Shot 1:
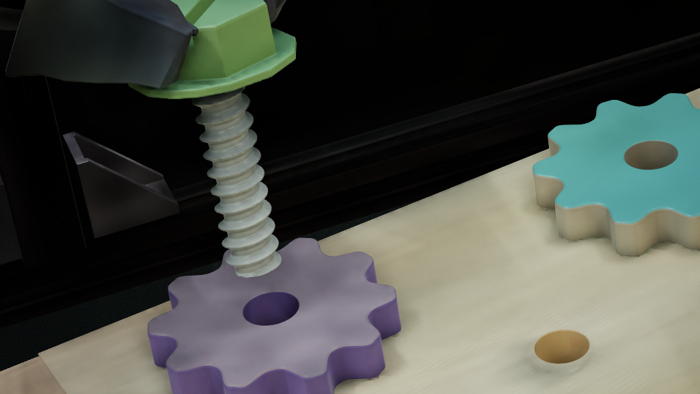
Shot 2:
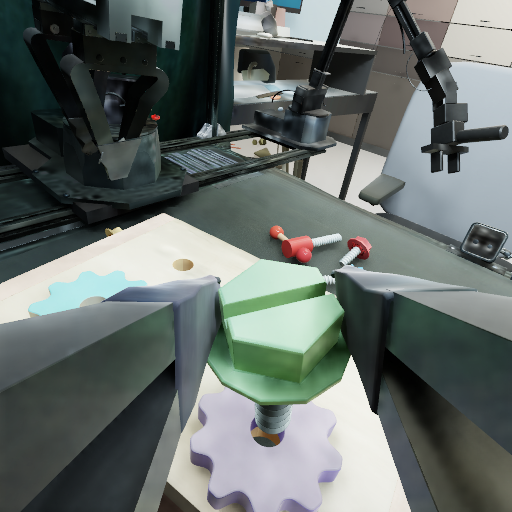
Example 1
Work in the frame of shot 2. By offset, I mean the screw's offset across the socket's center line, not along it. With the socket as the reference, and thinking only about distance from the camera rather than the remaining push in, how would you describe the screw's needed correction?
Further from the camera

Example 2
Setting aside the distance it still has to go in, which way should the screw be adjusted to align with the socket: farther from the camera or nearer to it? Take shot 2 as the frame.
Farther

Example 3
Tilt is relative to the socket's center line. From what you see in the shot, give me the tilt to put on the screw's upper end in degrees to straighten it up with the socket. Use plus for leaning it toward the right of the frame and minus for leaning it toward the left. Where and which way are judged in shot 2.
5.5°

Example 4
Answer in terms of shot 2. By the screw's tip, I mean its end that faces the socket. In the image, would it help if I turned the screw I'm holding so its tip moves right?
No

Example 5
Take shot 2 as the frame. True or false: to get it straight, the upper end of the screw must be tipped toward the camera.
False
